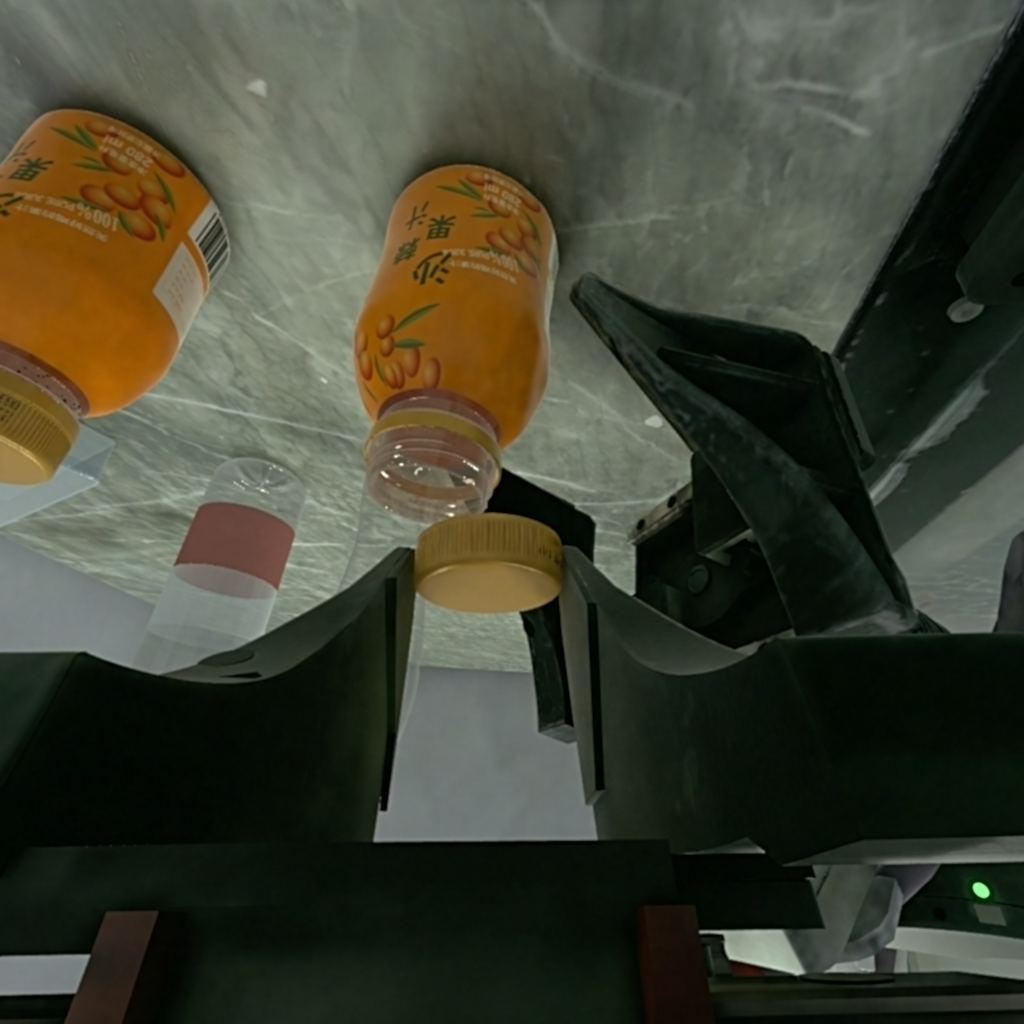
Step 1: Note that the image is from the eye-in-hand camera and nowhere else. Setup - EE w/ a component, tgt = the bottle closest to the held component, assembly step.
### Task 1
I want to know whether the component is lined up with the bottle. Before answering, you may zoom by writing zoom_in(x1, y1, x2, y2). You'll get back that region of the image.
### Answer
zoom_in(270, 260, 690, 680)
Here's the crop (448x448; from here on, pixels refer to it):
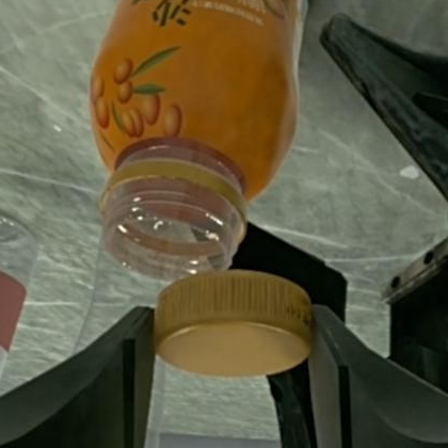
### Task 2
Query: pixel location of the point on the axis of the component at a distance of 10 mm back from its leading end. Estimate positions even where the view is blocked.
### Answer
(233, 343)
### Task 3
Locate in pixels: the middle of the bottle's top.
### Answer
(167, 253)
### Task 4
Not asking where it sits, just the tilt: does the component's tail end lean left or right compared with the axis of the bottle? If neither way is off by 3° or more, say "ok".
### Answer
right
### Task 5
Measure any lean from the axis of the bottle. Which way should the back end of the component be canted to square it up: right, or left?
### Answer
It should be canted left.
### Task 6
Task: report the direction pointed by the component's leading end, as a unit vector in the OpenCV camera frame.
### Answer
[-0.01, -0.87, 0.49]
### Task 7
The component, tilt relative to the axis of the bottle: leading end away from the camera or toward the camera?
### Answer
away
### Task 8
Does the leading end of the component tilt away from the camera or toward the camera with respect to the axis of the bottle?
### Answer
away
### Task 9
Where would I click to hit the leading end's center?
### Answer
(233, 307)
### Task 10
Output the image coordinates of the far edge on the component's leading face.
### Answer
(225, 336)
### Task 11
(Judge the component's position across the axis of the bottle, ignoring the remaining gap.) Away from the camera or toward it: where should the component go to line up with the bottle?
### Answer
Toward it
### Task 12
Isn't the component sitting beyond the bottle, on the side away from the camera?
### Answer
Yes
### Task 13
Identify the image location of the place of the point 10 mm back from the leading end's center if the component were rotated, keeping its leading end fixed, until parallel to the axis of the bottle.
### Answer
(229, 343)
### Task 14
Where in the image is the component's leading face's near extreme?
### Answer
(244, 270)
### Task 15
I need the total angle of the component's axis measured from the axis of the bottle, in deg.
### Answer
6°
